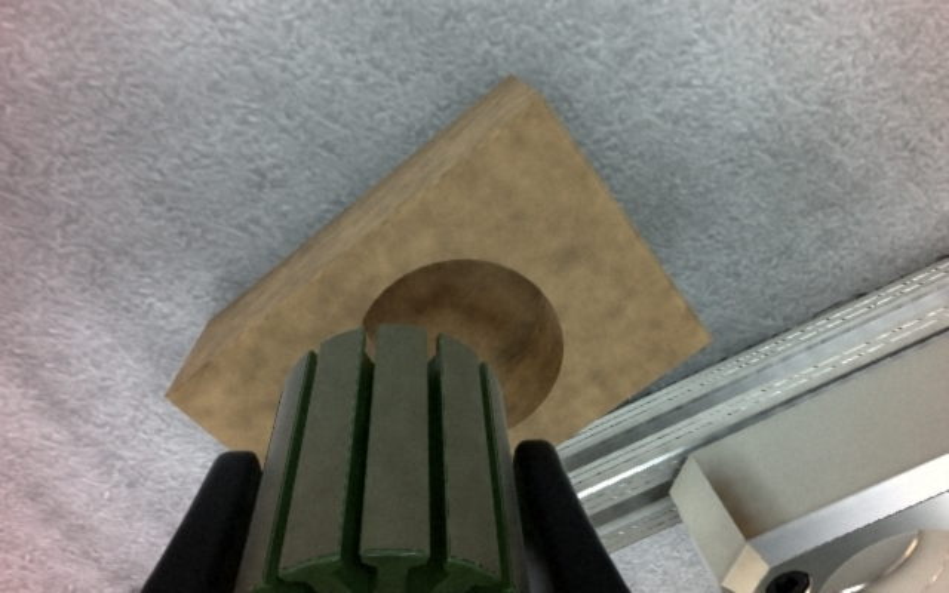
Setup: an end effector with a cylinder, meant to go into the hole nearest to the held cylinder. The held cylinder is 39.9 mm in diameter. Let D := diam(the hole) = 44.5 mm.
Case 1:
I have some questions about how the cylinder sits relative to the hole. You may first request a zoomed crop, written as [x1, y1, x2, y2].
[140, 73, 660, 593]
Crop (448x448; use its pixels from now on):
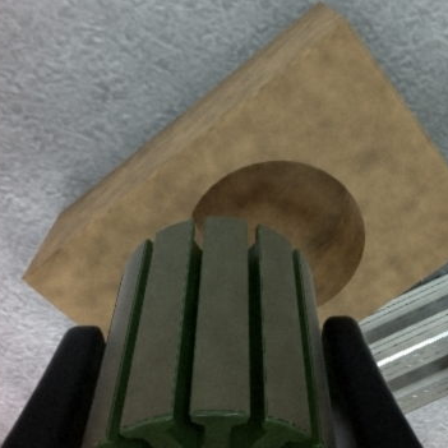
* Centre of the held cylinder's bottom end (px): (218, 289)
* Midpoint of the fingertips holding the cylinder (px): (216, 348)
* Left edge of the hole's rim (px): (185, 252)
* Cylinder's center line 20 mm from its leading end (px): (215, 368)
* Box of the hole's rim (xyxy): [185, 160, 364, 318]
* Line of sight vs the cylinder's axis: 45°
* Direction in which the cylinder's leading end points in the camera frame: [-0.07, -0.58, 0.81]
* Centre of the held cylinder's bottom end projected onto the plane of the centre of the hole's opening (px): (219, 242)
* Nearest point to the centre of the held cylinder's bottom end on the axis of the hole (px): (284, 291)
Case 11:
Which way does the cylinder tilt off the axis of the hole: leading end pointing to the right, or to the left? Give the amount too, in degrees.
2° right
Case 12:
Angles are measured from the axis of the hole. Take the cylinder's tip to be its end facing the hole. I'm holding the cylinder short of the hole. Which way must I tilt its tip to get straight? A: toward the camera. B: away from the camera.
B
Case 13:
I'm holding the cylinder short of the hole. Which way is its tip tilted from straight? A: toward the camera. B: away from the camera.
A
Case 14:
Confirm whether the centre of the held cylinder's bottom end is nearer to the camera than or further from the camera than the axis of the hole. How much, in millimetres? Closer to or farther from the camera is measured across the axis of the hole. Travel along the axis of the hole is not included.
2.1 mm nearer
